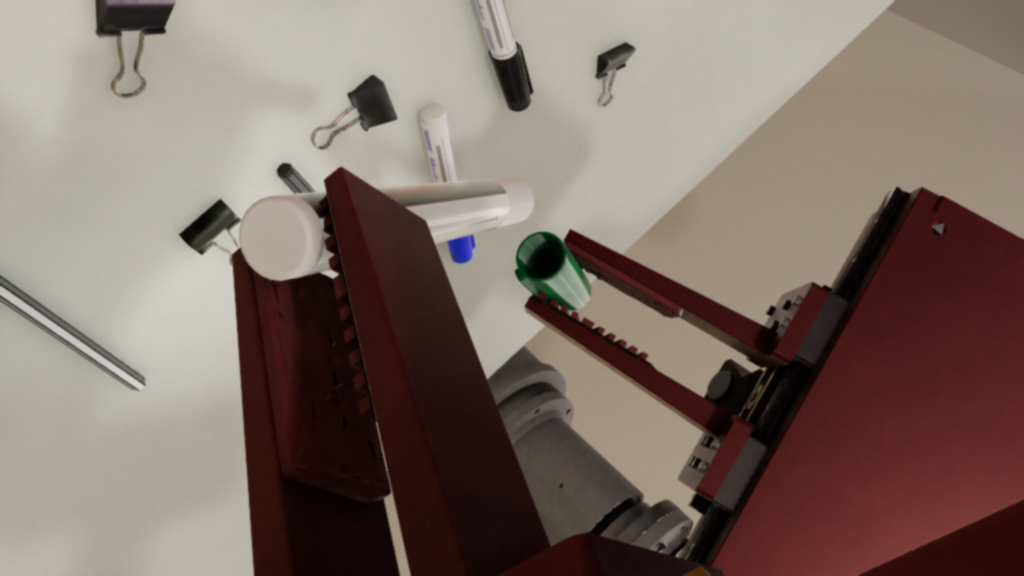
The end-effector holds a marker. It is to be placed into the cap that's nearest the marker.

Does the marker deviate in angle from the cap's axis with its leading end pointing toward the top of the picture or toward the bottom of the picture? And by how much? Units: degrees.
23° up
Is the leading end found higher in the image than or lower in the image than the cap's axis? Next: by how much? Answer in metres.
0.0116 m higher
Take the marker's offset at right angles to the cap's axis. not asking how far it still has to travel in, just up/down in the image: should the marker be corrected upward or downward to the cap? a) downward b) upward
a
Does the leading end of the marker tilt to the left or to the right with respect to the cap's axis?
right
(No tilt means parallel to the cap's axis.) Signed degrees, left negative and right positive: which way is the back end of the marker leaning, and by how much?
-2°
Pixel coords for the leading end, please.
[513, 200]
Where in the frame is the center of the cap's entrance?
[540, 256]
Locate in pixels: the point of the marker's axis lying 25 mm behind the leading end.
[484, 205]
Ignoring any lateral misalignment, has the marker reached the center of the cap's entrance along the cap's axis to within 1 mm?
no
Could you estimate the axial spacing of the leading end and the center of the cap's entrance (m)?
0.0187
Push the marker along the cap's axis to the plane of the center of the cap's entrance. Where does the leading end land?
[530, 221]
